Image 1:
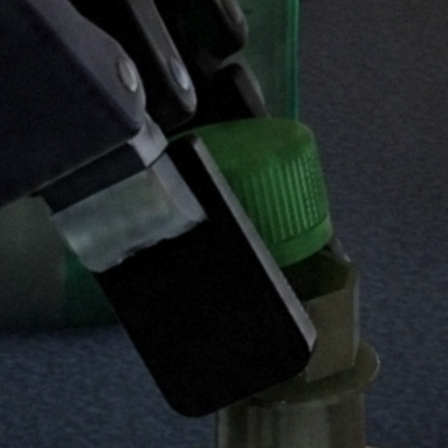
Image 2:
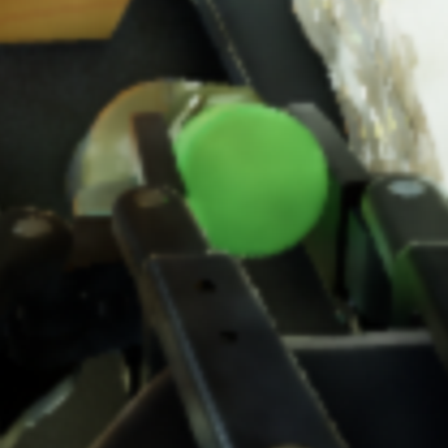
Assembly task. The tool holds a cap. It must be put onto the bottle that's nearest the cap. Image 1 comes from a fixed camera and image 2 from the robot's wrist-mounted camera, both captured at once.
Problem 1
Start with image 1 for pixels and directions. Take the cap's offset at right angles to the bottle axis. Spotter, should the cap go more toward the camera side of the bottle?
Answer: Yes

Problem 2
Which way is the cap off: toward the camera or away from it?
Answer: Away from the camera, 1.9 mm.

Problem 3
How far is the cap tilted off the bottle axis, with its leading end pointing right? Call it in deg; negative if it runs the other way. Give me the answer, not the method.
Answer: 10

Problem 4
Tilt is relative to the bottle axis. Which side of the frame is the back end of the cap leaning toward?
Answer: Left

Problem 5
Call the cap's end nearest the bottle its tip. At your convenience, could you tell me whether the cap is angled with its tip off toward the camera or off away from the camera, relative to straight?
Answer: Toward

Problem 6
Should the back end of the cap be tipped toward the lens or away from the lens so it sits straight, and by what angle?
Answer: Toward the lens, 6°

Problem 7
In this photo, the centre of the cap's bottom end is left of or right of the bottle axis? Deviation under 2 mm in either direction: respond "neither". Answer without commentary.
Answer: left

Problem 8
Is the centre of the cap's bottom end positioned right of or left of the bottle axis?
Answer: left
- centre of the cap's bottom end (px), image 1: (243,248)
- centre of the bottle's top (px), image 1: (288,275)
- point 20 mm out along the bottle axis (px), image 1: (287,145)
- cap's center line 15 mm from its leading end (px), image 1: (223,149)
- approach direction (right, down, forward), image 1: [0.02, 0.90, 0.43]
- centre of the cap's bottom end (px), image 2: (236,171)
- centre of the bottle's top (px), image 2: (233,138)
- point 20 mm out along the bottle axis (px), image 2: (263,125)
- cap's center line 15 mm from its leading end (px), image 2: (254,182)
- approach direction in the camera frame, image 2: [-0.09, 0.16, 0.98]
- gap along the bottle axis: 3.4 mm
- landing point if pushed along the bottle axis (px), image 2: (231,172)
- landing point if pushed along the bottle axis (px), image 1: (243,270)
